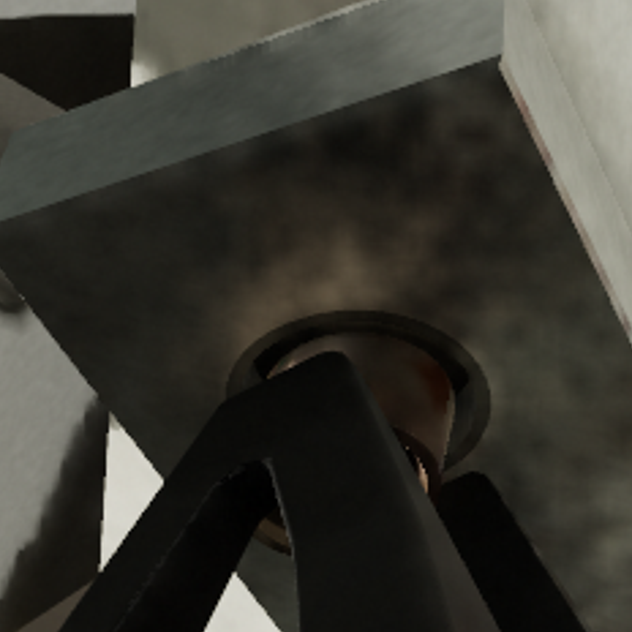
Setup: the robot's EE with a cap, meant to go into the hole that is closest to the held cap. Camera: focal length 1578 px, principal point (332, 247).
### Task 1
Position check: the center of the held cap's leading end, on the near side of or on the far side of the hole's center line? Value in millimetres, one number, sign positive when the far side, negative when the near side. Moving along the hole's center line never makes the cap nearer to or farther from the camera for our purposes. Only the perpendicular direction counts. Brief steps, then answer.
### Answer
Leading end at (357, 399), hole at (356, 405)
Gap along the axis ≈ 0.6 mm
Pushed straight in, it lands at (357, 394)
Its miss has a component of 10.5 px to the near side
Scale that way ≈ 6.77 px/mm
Offset = 10.5 / 6.77 = 1.6 mm
Answer: -1.6

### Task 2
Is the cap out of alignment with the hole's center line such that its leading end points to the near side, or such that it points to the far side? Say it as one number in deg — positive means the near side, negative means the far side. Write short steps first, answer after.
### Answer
If it were straight, the cap would be seen about 46° from end-on
It's seen about 46° from end-on
Its back end leans 46 - 46 = 0°
Answer: 0

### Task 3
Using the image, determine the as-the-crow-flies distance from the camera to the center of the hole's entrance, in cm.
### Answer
16.3 cm
